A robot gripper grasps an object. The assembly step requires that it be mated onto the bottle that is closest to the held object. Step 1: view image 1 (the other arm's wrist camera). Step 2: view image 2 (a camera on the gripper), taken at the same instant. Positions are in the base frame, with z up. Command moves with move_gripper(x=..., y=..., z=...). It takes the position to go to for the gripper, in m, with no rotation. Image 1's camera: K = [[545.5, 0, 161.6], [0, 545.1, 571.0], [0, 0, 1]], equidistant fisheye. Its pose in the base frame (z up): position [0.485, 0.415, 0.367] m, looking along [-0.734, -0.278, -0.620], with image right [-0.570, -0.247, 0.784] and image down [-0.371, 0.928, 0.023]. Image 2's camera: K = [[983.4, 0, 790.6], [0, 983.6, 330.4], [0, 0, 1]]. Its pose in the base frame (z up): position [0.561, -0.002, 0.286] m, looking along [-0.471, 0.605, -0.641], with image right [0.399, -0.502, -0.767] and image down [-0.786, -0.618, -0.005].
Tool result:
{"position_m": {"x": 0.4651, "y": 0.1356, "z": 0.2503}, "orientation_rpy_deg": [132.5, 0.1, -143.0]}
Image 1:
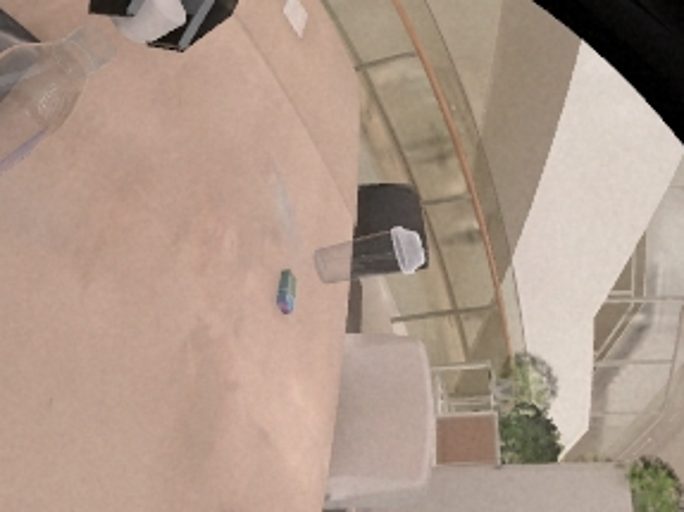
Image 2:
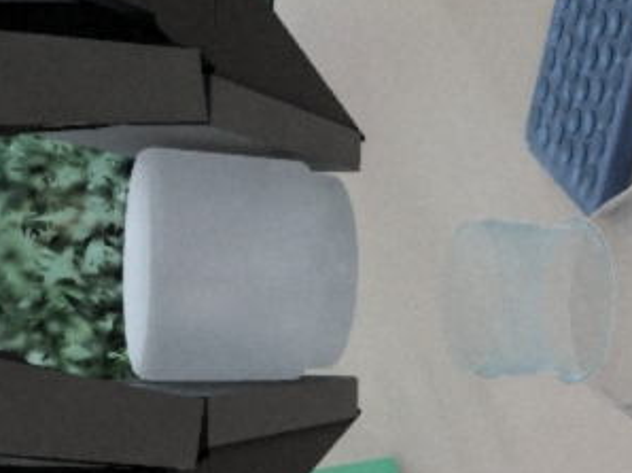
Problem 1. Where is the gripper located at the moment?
{"x": 0.4651, "y": 0.1356, "z": 0.2503}
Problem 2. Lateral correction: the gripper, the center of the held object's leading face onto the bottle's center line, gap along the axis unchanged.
move_gripper(x=0.4636, y=0.1321, z=0.2503)
